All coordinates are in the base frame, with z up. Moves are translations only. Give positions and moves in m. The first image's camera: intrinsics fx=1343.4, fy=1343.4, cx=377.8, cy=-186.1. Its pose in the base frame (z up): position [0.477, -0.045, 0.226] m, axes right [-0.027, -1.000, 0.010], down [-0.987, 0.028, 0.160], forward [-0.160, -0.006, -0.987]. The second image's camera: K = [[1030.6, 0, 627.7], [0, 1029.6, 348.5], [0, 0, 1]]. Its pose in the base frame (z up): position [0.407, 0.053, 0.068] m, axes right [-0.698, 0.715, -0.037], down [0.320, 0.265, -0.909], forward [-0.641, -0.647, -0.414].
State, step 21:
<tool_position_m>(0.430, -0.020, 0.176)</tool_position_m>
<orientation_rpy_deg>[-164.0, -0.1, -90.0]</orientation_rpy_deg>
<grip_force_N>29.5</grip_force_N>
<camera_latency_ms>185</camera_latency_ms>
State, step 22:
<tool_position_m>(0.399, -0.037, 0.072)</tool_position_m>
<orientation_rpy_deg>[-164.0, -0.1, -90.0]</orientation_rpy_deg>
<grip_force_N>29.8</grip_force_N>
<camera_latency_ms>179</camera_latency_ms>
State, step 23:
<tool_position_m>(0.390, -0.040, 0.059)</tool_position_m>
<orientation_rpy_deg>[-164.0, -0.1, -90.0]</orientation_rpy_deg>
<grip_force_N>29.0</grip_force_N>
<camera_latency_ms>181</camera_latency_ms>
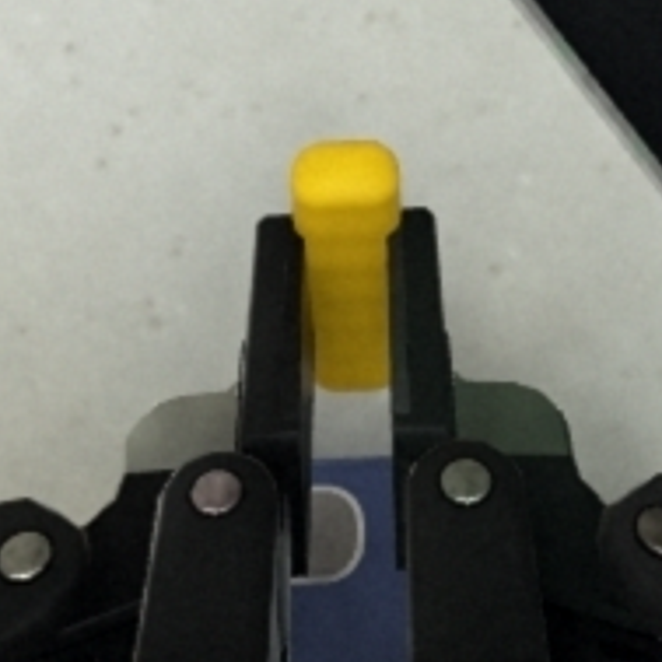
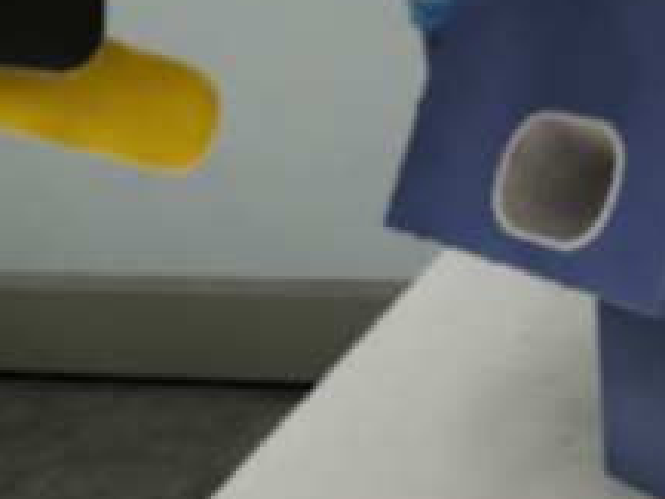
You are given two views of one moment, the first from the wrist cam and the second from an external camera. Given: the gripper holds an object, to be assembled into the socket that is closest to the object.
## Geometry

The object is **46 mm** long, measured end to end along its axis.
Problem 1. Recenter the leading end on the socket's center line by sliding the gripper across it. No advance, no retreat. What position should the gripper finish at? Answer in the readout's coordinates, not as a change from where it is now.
(0.387, -0.031, 0.065)
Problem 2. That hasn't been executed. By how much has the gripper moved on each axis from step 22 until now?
(-0.009, -0.003, -0.013)
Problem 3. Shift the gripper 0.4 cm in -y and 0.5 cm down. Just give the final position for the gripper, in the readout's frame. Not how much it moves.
(0.390, -0.044, 0.054)
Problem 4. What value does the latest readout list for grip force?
29.0 N
